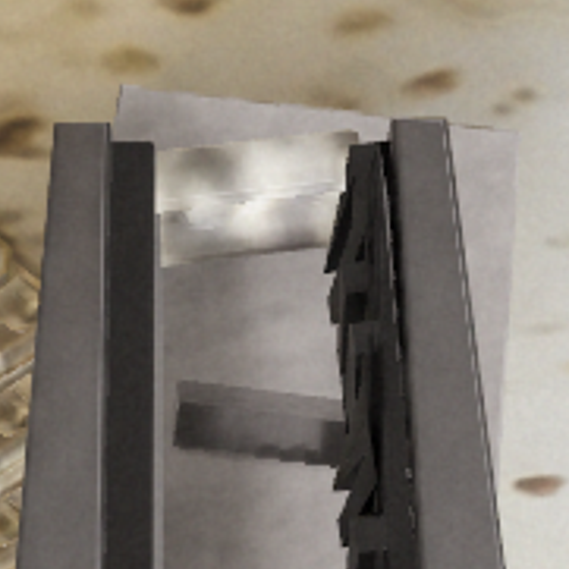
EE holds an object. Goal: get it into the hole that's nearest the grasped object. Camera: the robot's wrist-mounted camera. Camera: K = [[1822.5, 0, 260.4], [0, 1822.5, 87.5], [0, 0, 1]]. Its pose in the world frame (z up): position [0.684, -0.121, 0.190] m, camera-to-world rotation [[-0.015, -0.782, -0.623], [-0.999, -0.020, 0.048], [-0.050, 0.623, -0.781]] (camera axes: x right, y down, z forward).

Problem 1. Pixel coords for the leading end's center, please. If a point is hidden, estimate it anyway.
(249, 231)
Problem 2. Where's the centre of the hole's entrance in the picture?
(267, 424)
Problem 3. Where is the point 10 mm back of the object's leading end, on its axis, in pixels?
(251, 182)
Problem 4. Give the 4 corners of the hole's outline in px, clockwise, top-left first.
(177, 379), (365, 402), (359, 470), (167, 446)
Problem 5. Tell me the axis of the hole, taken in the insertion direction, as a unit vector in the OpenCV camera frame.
[-0.02, 0.42, 0.91]
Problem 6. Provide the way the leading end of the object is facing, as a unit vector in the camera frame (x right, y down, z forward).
[-0.02, 0.42, 0.91]
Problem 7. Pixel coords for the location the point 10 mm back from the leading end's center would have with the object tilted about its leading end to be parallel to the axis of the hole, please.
(252, 182)
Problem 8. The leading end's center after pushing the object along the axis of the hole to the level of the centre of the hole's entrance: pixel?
(243, 357)
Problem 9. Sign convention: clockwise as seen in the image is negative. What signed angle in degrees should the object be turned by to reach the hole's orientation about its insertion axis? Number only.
-14
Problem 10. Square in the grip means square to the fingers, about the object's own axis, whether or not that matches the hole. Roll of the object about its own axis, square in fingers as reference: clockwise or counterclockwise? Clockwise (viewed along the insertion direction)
counterclockwise
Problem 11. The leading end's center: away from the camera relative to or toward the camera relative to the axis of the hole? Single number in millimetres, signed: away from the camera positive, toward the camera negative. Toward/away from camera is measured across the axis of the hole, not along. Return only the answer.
6.2
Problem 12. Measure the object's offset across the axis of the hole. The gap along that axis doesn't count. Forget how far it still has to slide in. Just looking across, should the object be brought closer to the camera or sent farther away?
closer
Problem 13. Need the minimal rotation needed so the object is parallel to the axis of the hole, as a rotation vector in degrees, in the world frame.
[0, 0, 0]
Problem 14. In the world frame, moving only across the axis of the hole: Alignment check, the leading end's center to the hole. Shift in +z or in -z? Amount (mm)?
5.5 mm +z
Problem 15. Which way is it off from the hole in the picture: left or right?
Left
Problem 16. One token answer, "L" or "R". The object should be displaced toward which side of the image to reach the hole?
R
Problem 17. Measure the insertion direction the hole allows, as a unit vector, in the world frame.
[-0.89, 0.06, -0.44]
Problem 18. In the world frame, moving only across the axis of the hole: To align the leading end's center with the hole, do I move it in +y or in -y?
-y
